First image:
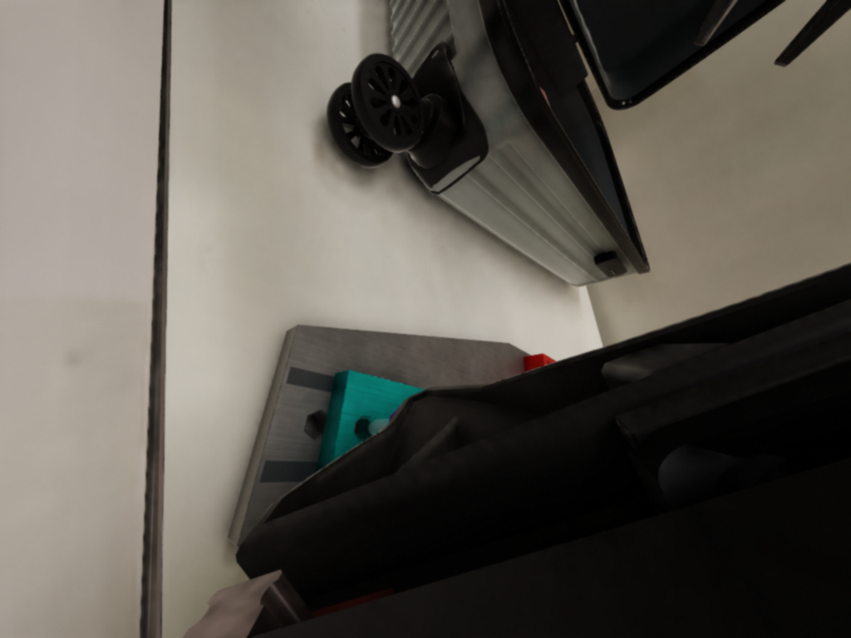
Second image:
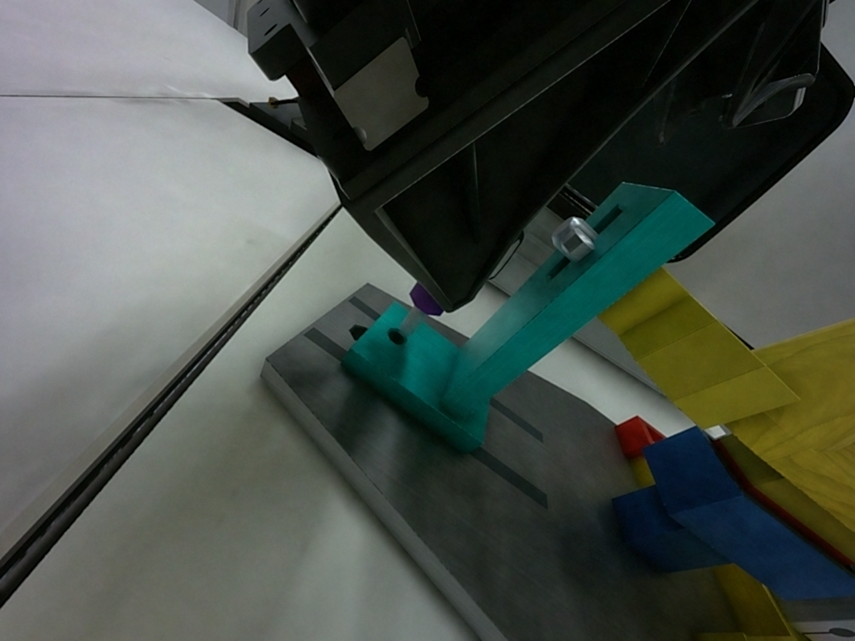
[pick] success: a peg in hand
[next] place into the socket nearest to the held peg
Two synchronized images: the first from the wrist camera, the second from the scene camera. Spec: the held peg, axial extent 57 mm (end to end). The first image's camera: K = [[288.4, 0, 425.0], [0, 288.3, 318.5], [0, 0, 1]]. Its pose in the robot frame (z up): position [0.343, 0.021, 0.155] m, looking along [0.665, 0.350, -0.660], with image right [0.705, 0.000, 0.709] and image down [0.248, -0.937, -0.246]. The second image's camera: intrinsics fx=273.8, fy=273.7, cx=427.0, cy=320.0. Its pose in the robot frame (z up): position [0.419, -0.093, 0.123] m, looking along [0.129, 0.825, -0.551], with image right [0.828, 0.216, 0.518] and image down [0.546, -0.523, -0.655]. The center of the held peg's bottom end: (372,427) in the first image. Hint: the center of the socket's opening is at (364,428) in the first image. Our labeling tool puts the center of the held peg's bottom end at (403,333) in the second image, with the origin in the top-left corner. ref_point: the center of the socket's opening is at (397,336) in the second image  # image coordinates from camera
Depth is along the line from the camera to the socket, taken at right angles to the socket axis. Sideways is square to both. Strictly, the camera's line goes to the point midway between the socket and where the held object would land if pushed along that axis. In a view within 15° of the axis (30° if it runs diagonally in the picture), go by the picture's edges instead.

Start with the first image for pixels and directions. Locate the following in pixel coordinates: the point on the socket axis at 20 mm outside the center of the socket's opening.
(390,428)

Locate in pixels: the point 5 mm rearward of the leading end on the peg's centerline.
(378,428)

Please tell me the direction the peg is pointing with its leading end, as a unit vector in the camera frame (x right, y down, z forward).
[-0.70, 0.24, 0.67]

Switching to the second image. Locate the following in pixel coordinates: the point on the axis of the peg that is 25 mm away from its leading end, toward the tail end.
(427,300)

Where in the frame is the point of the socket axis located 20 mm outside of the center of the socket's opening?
(415,311)

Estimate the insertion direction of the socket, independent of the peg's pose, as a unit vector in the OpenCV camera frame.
[-0.52, 0.65, 0.55]

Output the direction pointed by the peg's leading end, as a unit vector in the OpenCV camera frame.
[-0.51, 0.66, 0.56]

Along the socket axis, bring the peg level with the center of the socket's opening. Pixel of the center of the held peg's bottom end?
(400,338)

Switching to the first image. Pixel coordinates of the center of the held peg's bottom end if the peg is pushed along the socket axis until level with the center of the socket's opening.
(367,427)

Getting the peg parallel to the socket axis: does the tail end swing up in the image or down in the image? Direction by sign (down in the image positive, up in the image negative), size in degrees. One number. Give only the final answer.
0

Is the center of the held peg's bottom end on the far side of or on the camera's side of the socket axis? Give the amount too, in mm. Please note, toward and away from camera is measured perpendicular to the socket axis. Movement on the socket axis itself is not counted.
Far side, 2 mm
